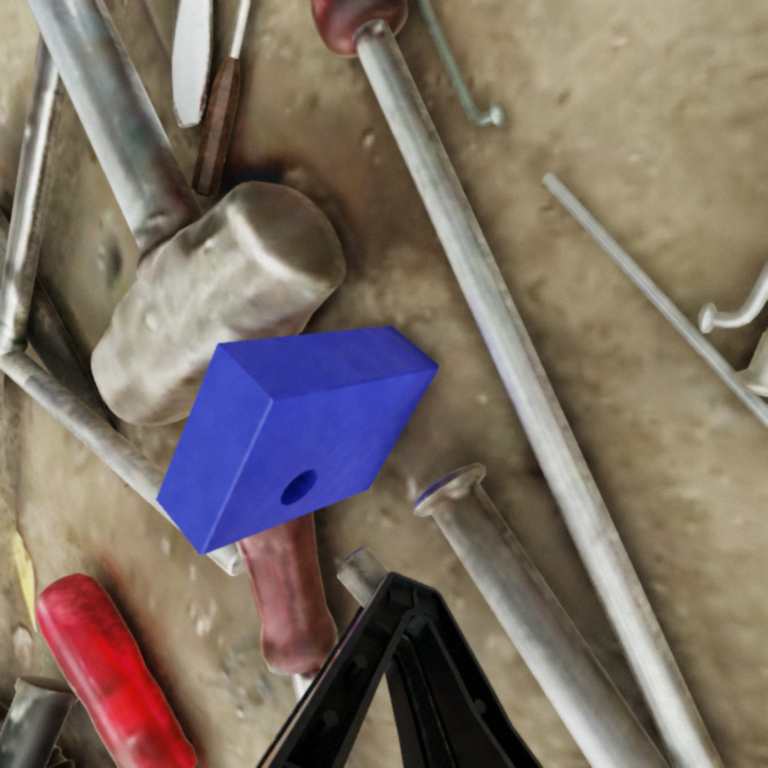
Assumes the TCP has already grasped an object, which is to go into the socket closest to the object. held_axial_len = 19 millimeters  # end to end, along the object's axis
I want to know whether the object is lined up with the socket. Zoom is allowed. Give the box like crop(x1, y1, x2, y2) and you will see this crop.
crop(210, 450, 390, 630)
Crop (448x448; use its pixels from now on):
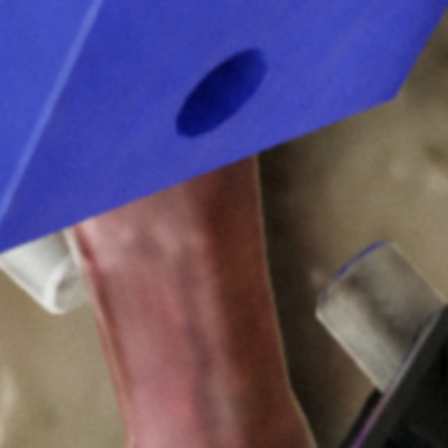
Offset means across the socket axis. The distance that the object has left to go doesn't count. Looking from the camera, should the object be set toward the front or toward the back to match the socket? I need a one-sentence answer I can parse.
It should be set toward the front.
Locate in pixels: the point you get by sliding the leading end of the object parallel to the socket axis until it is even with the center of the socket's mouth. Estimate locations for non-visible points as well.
[209, 119]
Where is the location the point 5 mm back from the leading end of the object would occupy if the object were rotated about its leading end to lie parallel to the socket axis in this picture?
[386, 312]
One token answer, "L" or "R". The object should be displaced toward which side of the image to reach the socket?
R
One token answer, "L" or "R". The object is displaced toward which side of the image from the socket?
L
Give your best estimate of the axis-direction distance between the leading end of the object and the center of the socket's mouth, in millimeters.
21.9
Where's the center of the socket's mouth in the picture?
[222, 93]
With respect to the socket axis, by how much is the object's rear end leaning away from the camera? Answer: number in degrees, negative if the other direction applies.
2
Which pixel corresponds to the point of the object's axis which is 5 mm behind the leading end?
[385, 313]
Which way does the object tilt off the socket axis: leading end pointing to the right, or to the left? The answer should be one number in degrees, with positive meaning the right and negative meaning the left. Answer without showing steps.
1
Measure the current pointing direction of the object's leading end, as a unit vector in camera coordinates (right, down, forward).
[-0.66, -0.64, 0.39]
